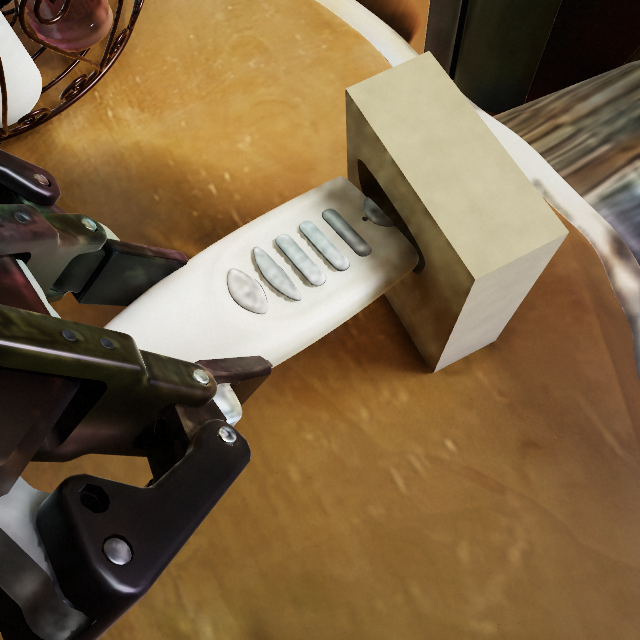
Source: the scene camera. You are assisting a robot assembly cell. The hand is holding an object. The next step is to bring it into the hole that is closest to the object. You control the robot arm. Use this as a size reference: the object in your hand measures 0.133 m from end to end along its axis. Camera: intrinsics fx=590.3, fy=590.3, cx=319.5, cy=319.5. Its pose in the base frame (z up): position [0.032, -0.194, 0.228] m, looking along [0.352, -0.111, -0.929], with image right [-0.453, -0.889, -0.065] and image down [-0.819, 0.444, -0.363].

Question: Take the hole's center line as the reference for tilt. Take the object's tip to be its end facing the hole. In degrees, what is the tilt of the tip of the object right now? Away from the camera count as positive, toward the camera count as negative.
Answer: +15°
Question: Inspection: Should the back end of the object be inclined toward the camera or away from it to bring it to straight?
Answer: The back end should be inclined 15° away from the camera.
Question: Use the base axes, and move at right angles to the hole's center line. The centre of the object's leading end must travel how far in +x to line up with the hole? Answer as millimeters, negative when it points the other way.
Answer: 0
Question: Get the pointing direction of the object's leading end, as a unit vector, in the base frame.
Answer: [0.21, -0.96, -0.19]
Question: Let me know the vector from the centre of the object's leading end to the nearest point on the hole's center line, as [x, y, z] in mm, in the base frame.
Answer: [0.1, 0.0, -0.5]
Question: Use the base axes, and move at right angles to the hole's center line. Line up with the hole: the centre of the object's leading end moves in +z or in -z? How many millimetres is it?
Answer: 1 mm -z
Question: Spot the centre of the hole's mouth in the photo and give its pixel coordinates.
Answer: (389, 218)
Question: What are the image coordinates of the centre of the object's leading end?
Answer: (376, 224)
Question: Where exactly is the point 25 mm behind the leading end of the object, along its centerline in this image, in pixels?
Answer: (328, 255)
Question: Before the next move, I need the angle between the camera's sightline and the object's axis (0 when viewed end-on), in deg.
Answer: 60
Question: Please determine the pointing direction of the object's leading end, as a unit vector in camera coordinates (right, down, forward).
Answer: [0.77, -0.53, 0.36]
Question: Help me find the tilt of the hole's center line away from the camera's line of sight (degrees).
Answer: 73
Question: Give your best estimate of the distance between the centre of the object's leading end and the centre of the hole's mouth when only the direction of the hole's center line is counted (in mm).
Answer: 6
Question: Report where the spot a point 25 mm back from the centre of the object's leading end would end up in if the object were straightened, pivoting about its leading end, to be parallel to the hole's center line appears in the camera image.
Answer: (320, 251)
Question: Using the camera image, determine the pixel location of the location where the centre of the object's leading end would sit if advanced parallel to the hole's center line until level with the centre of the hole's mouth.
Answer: (389, 218)
